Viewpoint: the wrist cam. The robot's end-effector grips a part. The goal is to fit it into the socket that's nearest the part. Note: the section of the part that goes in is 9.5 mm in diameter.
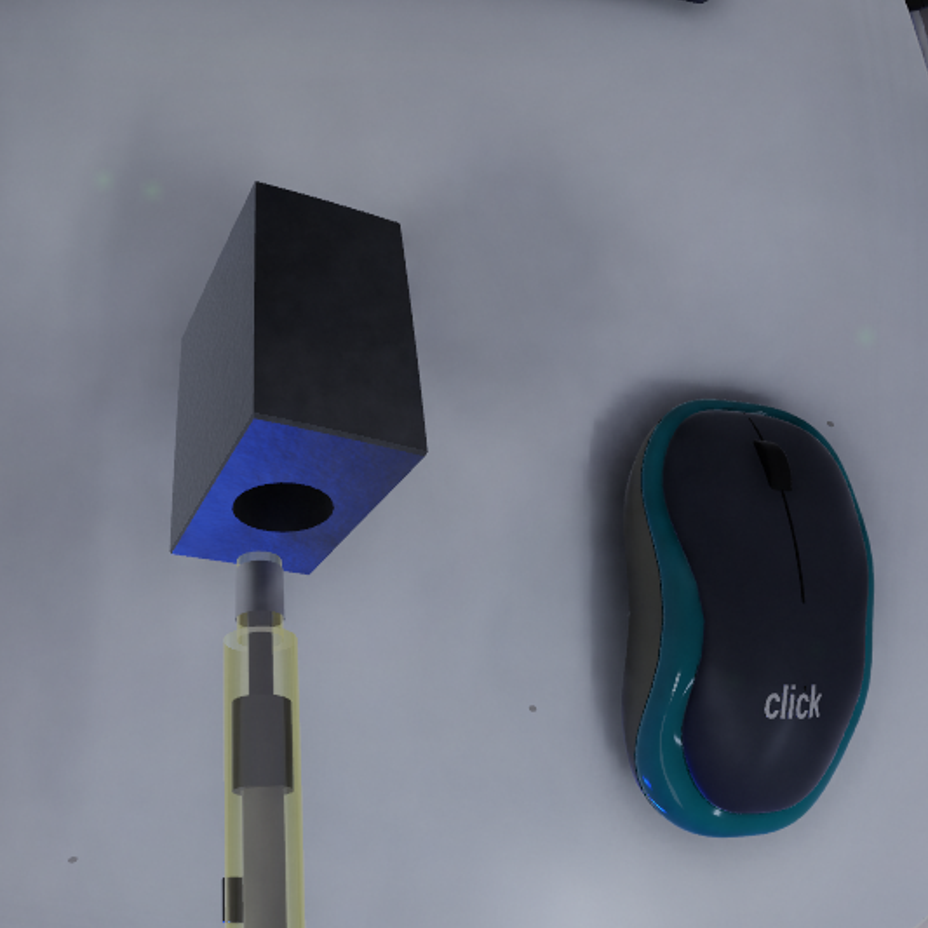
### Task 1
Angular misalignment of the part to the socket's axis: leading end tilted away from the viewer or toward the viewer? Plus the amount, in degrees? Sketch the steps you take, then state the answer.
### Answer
If it were straight, the part would be seen about 64° from end-on
It's seen about 64° from end-on
Its back end leans 64 - 64 = 0°
Answer: 0°
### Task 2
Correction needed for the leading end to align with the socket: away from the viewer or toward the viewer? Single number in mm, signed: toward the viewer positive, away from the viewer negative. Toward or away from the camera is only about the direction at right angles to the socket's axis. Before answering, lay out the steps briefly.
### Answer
Leading end at (259, 561), socket at (283, 508)
Gap along the axis ≈ 6.7 mm
Pushed straight in, it lands at (259, 517)
Its miss has a component of 8.7 px away from the viewer
Scale that way ≈ 3.57 px/mm
Offset = 8.7 / 3.57 = 2.4 mm
Answer: 2.4
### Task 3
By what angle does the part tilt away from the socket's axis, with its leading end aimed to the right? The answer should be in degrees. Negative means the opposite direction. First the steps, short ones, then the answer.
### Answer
Leading end at (259, 561)
30 mm back along its center line: (262, 783)
If it were straight, that would be at (258, 783)
The difference has a component of 4.0 px to the right
At about 8.16 px/mm, that's 4.0 / 8.16 = 0.5 mm
Its back end leans asin(0.5 / 30) = 1° that way, so its leading end points to the left
Answer: -1
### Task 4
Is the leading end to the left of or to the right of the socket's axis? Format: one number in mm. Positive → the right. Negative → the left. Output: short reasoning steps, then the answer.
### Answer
Leading end at (259, 561), socket at (283, 508)
Gap along the axis ≈ 6.7 mm
Pushed straight in, it lands at (259, 517)
Its miss has a component of 23.9 px to the left
Scale that way ≈ 7.4 px/mm
Offset = 23.9 / 7.4 = 3.2 mm
Answer: -3.2
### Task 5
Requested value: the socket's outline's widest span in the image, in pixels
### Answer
102 px
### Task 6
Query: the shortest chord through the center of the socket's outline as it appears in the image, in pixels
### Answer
50 px
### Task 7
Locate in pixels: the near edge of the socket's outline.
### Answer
(283, 482)
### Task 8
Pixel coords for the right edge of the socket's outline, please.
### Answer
(334, 508)
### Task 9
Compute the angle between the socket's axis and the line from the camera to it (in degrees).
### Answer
61°
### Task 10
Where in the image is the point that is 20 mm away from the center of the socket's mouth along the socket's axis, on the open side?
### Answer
(284, 648)
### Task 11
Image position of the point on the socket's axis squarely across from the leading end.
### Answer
(283, 553)
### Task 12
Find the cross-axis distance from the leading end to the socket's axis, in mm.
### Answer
4.0 mm
